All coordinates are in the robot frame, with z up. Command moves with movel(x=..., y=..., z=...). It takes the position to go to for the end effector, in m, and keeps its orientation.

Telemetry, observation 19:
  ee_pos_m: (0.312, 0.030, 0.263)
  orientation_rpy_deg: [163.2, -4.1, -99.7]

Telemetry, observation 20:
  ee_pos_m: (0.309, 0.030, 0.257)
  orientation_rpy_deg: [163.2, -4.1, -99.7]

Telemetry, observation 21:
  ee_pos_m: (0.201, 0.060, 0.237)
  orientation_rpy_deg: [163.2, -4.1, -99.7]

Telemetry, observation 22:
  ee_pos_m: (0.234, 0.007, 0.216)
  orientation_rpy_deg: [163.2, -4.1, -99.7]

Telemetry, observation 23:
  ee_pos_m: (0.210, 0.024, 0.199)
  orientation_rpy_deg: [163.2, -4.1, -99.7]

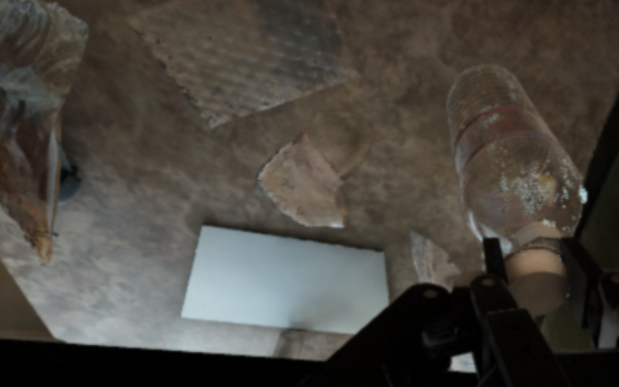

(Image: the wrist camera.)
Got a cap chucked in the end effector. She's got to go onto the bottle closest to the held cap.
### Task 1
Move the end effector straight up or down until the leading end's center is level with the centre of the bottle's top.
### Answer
movel(x=0.210, y=0.024, z=0.187)
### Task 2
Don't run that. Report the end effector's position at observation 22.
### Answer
(0.234, 0.007, 0.216)
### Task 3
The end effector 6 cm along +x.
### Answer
movel(x=0.270, y=0.024, z=0.199)
